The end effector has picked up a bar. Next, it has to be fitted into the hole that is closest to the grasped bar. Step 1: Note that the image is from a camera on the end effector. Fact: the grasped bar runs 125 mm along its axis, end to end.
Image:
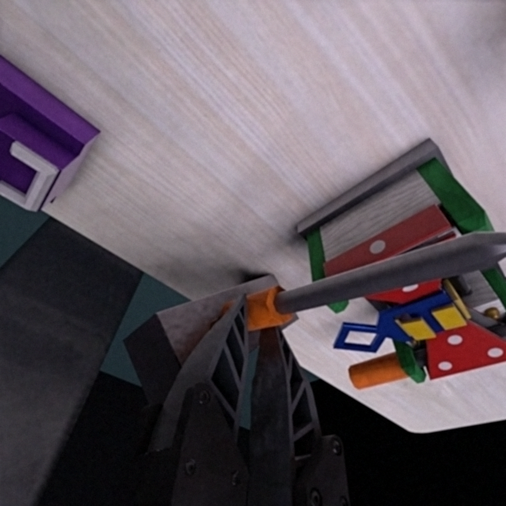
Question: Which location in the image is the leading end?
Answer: [233, 317]
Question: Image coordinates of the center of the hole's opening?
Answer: [223, 333]
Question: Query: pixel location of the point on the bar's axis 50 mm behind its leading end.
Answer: [298, 299]
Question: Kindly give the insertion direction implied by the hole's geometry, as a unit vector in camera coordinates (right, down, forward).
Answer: [-0.67, 0.52, 0.53]
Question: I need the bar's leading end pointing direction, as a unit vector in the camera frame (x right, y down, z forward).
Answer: [-0.63, 0.31, 0.71]
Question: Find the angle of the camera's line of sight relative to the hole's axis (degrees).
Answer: 44.4 degrees
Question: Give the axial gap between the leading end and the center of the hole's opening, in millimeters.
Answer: 3.9 mm
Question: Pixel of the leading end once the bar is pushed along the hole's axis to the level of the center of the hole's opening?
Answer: [228, 319]
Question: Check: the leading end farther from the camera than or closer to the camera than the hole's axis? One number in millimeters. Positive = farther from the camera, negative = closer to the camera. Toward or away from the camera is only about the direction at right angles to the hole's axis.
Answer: 9.1
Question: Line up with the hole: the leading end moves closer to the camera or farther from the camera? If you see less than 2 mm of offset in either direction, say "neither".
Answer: Closer
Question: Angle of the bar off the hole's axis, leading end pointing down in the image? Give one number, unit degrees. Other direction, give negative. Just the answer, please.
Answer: -10.2
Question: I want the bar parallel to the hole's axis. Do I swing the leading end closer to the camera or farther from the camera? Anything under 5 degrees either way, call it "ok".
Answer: Closer
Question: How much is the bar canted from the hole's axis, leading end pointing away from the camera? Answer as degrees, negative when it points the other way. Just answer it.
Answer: 11.8
